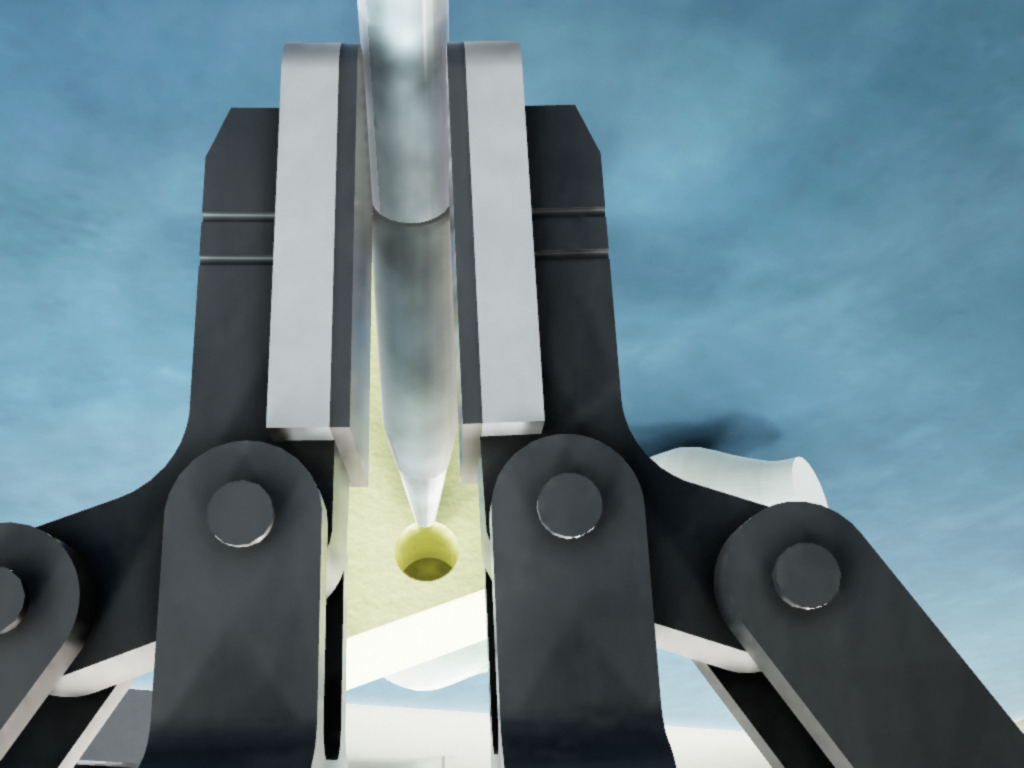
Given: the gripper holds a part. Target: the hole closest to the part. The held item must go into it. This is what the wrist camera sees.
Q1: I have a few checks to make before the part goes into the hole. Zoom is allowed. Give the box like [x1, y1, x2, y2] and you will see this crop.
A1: [240, 340, 570, 670]
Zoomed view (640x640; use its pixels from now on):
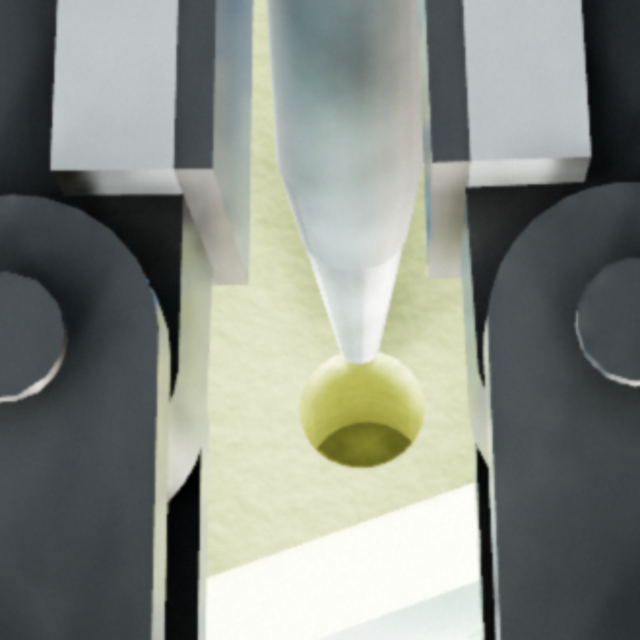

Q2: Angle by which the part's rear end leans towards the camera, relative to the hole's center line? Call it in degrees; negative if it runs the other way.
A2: -14.8

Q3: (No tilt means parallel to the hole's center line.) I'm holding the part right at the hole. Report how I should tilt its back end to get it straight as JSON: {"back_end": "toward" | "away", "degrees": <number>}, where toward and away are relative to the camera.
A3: {"back_end": "toward", "degrees": 14.8}

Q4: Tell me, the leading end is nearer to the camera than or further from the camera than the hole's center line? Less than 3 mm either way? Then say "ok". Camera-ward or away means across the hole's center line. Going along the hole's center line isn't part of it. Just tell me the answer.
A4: further

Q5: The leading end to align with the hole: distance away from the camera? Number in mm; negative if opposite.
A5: -4.3

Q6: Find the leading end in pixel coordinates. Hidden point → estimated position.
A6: (359, 348)

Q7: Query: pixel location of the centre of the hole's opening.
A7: (362, 408)

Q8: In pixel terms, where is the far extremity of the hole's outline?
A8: (358, 350)

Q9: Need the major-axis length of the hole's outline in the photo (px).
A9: 126

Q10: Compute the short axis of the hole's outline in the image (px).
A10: 117

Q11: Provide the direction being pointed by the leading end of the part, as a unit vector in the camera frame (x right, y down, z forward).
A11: [-0.03, 0.70, 0.72]

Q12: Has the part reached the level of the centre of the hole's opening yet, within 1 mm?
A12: yes

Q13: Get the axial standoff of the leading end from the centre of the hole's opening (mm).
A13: 0.9

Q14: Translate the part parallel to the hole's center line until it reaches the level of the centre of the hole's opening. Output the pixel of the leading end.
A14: (359, 352)

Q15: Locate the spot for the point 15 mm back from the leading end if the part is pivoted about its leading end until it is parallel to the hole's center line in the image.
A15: (354, 259)
